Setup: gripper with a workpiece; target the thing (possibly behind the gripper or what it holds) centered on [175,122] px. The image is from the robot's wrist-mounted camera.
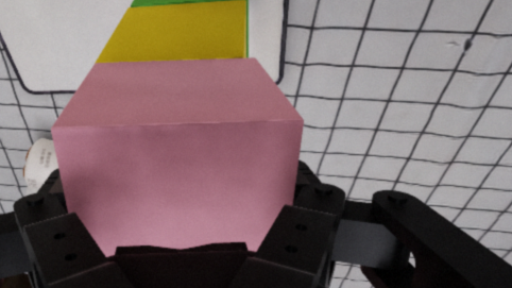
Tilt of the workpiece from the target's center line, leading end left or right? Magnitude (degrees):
Left, 6 degrees
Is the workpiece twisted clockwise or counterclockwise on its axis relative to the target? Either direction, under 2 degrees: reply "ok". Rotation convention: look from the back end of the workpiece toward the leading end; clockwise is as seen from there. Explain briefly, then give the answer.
Across its leading end, its midline runs from [104, 136] to [251, 131]
Matched to the target, that would run from [105, 141] to [251, 126]
So it's rolled about 4° clockwise
=> Clockwise
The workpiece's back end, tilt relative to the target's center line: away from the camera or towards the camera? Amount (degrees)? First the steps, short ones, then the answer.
If it were straight, the workpiece would be seen about 40° from end-on
It's seen about 25° from end-on
Its back end leans 40 - 25 = 15° towards the camera, so its leading end points away from the camera
=> Towards, 15 degrees
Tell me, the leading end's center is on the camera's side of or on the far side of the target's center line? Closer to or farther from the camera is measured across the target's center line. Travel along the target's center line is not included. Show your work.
Leading end at [177, 133], target at [175, 122]
Gap along the axis ≈ 16.0 mm
Pushed straight on, it lands at [182, 114]
Its miss has a component of 10.0 px towards the camera
Scale that way ≈ 1.57 px/mm
Offset = 10.0 / 1.57 = 6.4 mm
=> Camera's side
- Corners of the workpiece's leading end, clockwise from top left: [94, 62], [256, 56], [247, 193], [112, 197]
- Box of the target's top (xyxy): [92, 56, 245, 173]
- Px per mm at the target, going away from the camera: 1.5
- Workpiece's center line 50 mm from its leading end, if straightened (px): [159, 216]
